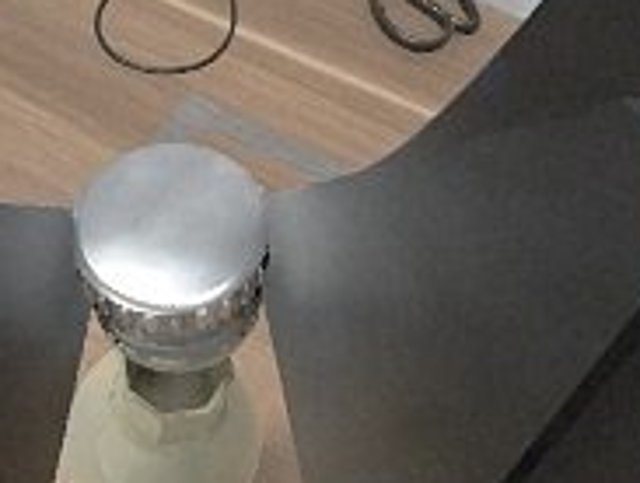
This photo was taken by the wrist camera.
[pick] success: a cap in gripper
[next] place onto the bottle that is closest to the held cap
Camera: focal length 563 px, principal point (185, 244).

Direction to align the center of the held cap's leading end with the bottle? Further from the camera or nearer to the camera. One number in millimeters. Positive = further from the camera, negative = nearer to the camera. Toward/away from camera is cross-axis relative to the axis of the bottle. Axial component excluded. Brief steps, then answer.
Bottom at (179, 294), bottle at (175, 361)
Gap along the axis ≈ 23.0 mm
Pushed straight on, it lands at (173, 338)
Its miss has a component of 22.3 px further from the camera
Scale that way ≈ 4.03 px/mm
Offset = 22.3 / 4.03 = 5.5 mm
Final answer: -5.5
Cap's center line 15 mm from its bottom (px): (174, 259)
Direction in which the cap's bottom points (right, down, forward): [0.05, 0.50, 0.87]
